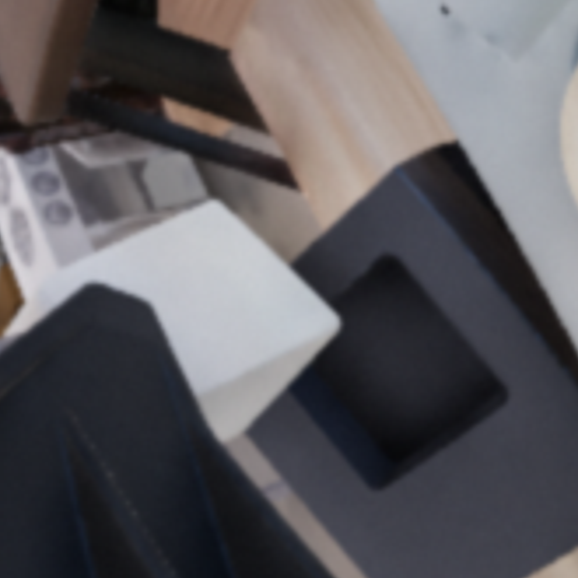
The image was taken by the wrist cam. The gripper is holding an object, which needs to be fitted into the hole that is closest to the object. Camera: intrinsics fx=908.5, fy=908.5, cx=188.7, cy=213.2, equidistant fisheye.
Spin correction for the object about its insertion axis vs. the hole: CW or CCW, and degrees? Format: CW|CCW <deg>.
CW 7

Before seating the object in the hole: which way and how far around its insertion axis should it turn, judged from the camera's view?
clockwise 7°

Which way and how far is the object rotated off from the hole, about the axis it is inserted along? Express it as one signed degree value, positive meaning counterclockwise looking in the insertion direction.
+7°

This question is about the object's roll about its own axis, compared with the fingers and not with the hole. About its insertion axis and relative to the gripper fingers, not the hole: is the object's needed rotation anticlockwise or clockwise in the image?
clockwise

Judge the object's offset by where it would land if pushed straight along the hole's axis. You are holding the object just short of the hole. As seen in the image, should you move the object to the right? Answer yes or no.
Yes

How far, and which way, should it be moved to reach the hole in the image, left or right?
27.7 mm right

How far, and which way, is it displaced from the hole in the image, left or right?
27.7 mm left

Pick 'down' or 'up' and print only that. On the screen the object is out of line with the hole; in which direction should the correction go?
down

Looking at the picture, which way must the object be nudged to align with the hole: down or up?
Down

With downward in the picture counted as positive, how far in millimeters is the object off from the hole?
-14.6 mm
